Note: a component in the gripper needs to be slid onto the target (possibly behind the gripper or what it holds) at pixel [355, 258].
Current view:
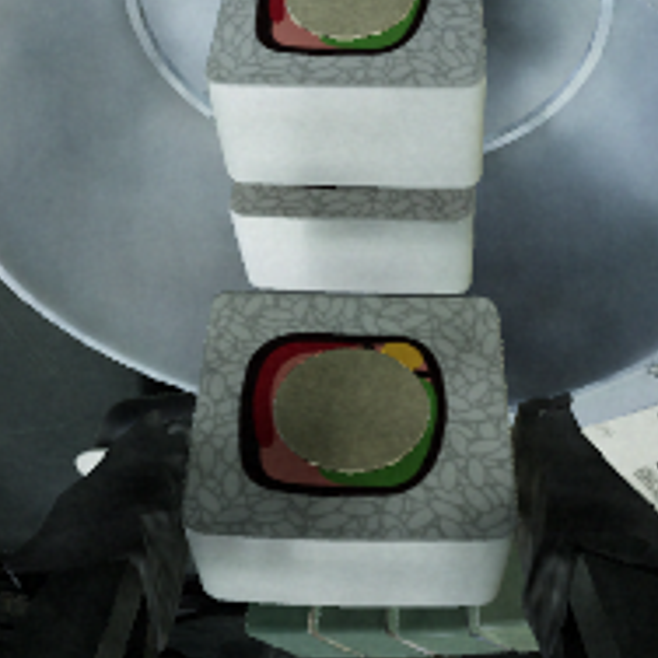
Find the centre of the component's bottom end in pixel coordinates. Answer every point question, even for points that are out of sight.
(354, 211)
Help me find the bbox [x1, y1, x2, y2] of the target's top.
[232, 215, 469, 295]
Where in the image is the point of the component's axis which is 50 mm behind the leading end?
(345, 521)
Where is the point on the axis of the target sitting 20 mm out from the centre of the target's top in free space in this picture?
(344, 369)
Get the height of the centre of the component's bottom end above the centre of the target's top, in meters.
0.0021 m
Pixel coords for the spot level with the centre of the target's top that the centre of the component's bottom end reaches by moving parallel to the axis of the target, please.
(355, 200)
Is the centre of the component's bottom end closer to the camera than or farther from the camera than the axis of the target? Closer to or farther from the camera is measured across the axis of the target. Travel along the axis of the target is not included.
closer
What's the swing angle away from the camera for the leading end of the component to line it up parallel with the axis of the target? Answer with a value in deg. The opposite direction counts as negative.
-8.0
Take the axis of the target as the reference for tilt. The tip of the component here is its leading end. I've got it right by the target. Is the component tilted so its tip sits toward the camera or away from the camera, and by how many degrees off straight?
Tip away from the camera, 8.0°
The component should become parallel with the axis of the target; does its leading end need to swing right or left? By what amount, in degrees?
right, 2.8°
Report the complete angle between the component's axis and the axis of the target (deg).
8.5°
